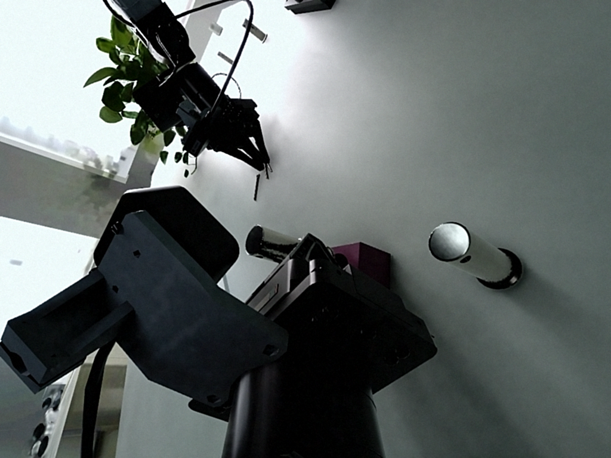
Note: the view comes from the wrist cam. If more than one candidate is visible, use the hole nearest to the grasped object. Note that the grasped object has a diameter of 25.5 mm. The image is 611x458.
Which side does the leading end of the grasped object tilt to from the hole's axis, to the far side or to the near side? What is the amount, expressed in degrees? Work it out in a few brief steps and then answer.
If it were straight, the grasped object would be seen about 49° from end-on
It's seen about 46° from end-on
Its tail end leans 49 - 46 = 3° to the near side, so its leading end points to the far side
Final answer: 3 deg to the far side
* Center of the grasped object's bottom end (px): (323, 262)
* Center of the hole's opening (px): (336, 269)
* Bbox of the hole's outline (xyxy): [324, 253, 348, 286]
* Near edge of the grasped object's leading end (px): (335, 265)
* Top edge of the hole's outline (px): (340, 253)
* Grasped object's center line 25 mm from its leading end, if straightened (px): (298, 254)
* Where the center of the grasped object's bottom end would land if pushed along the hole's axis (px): (336, 266)
